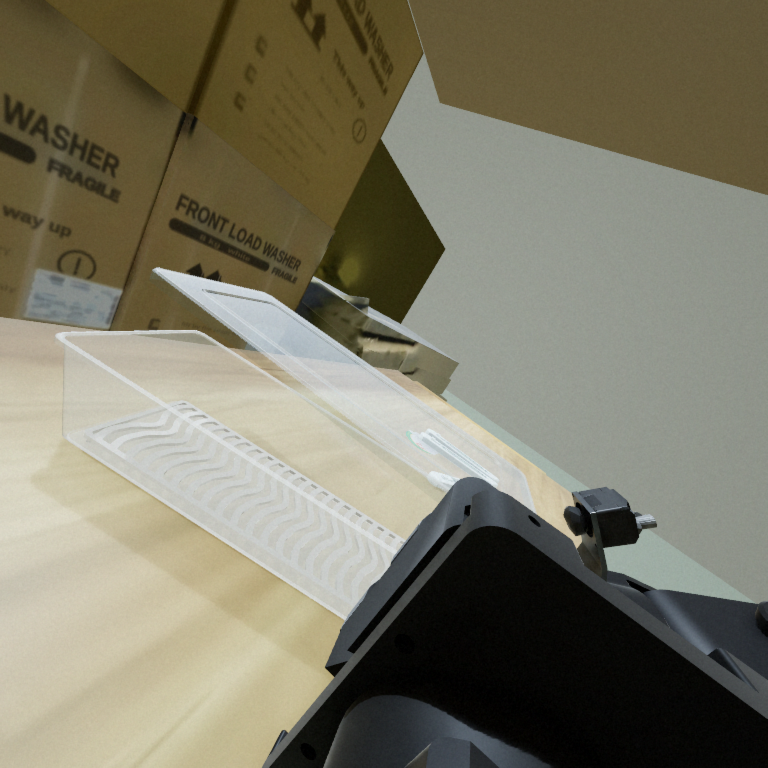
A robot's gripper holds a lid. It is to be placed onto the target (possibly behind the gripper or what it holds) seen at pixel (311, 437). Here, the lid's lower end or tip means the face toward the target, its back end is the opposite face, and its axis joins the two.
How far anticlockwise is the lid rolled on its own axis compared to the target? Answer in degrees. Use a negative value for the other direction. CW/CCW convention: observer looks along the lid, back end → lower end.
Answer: -10

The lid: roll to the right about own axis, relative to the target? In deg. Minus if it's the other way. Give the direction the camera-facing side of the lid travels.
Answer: -10

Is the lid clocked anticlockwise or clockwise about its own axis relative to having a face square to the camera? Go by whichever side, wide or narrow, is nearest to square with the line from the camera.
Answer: clockwise

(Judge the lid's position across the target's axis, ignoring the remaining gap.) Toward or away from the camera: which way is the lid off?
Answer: Away from the camera

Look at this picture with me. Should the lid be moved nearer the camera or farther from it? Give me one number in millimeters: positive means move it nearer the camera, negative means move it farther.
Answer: +20 mm

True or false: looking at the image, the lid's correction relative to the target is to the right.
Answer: False

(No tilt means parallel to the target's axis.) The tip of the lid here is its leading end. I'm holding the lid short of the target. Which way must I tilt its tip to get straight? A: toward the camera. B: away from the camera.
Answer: A

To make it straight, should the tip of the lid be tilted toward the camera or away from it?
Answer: The tip should be tilted 3° toward the camera.
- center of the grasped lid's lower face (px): [352, 390]
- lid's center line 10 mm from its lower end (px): [359, 379]
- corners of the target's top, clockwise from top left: [46, 330], [198, 329], [473, 502], [505, 623]
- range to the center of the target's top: 22.2 cm
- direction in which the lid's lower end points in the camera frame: [-0.51, 0.81, 0.28]
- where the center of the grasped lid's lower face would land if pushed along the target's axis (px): [328, 432]
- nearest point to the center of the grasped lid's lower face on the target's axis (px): [337, 392]
